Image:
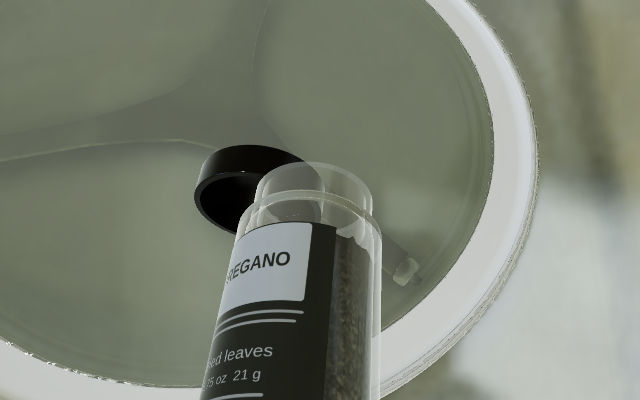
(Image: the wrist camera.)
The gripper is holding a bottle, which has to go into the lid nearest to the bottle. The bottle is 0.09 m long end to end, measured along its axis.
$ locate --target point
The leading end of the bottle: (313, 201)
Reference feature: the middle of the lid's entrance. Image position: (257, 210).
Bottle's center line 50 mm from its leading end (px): (296, 349)
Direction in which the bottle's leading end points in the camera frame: [0.08, -0.78, 0.63]
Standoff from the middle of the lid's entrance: 2.5 mm
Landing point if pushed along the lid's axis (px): (314, 194)
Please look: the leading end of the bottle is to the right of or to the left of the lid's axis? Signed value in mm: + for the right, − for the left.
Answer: 17.9
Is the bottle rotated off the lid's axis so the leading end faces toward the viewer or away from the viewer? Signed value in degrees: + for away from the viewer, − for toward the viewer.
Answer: 6
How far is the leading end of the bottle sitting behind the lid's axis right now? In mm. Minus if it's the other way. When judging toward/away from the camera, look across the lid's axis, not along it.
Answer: -15.9
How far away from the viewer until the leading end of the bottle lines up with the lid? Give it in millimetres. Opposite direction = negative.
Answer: 15.9
